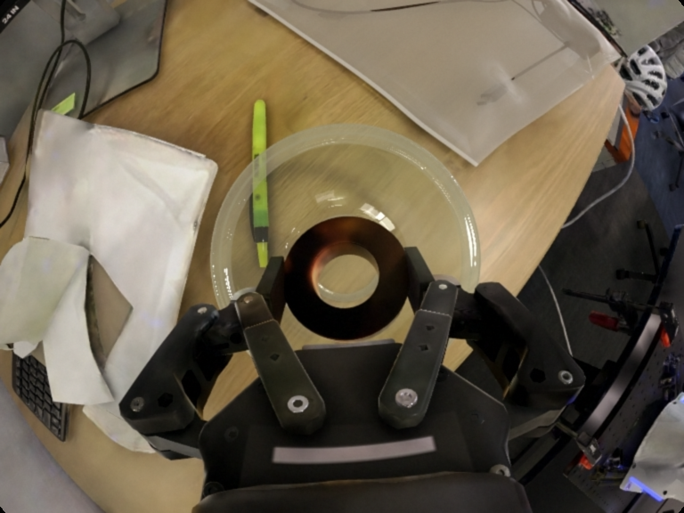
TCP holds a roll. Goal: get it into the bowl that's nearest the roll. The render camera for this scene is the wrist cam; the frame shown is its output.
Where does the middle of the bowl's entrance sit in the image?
(350, 260)
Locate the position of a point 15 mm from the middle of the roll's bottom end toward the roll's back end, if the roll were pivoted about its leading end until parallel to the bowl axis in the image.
(349, 286)
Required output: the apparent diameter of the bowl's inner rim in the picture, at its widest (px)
242 px
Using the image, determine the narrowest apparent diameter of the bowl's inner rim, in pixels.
239 px
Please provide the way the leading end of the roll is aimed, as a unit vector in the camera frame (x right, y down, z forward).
[0.12, 0.35, 0.93]
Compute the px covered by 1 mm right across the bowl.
1.7
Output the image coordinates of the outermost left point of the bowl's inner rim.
(227, 260)
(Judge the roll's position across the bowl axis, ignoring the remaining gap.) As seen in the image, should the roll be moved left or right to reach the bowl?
Right
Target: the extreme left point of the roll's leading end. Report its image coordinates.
(291, 285)
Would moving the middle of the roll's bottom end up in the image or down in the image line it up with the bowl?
up
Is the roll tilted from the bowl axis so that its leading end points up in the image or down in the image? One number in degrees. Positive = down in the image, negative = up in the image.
21.0
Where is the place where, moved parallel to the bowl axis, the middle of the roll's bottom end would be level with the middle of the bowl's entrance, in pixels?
(347, 281)
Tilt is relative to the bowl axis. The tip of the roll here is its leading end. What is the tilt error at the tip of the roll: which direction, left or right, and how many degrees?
Right, 8.1°
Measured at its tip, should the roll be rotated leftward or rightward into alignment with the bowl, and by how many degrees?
Leftward, 8.1°
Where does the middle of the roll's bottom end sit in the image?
(348, 283)
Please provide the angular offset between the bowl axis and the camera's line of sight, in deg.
3.0°
